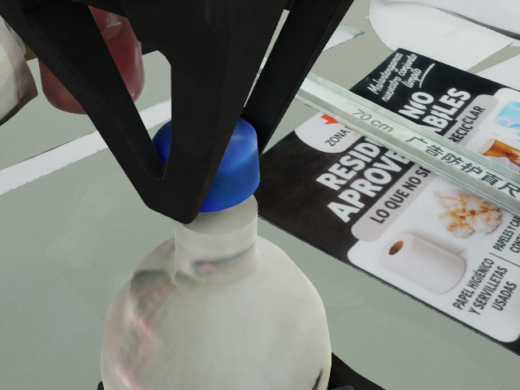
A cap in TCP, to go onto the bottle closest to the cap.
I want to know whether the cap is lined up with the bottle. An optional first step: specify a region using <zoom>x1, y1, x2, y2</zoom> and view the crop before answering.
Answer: <zoom>130, 120, 290, 280</zoom>
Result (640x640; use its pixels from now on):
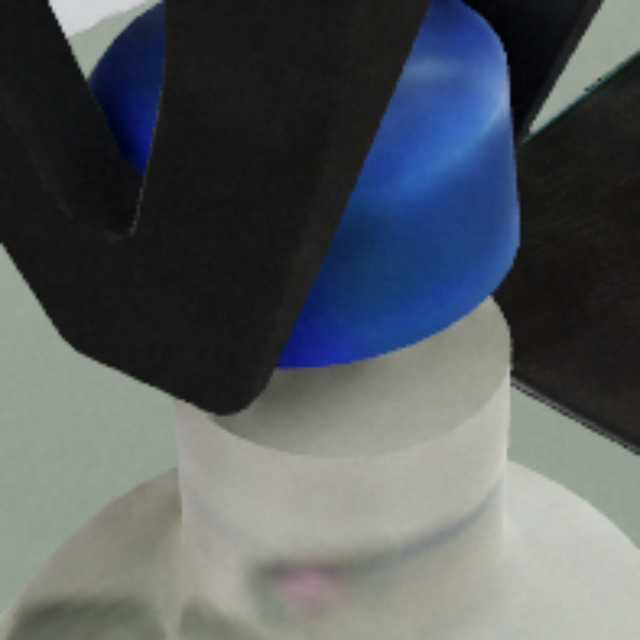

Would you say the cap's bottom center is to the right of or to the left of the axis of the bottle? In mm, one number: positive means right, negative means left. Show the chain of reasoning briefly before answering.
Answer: Bottom at (316, 242), bottle at (341, 343)
Gap along the axis ≈ 7.9 mm
Pushed straight on, it lands at (318, 330)
Its miss has a component of 22.7 px left
Scale that way ≈ 14.07 px/mm
Offset = 22.7 / 14.07 = 1.6 mm
So: -1.6

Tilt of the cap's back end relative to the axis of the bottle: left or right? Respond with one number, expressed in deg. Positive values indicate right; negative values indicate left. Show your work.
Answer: Bottom at (316, 242)
10 mm back along its center line: (299, 121)
If it were straight, that would be at (313, 124)
The difference has a component of 13.9 px left
At about 14.98 px/mm, that's 13.9 / 14.98 = 0.9 mm
Its back end leans asin(0.9 / 10) = 5° that way, so its bottom points right
So: -5

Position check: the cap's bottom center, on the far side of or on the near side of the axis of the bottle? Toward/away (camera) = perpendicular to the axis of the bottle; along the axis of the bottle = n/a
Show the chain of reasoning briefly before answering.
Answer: Bottom at (316, 242), bottle at (341, 343)
Gap along the axis ≈ 7.9 mm
Pushed straight on, it lands at (318, 330)
Its miss has a component of 13.2 px to the far side
Scale that way ≈ 8.94 px/mm
Offset = 13.2 / 8.94 = 1.5 mm
So: far side

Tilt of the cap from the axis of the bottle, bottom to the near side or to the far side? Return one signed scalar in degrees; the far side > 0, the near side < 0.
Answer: -3

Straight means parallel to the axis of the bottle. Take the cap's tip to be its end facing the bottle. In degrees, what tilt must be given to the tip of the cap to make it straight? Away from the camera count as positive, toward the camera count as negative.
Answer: +3°
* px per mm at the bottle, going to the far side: 9.0
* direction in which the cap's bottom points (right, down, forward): [0.06, 0.80, 0.59]
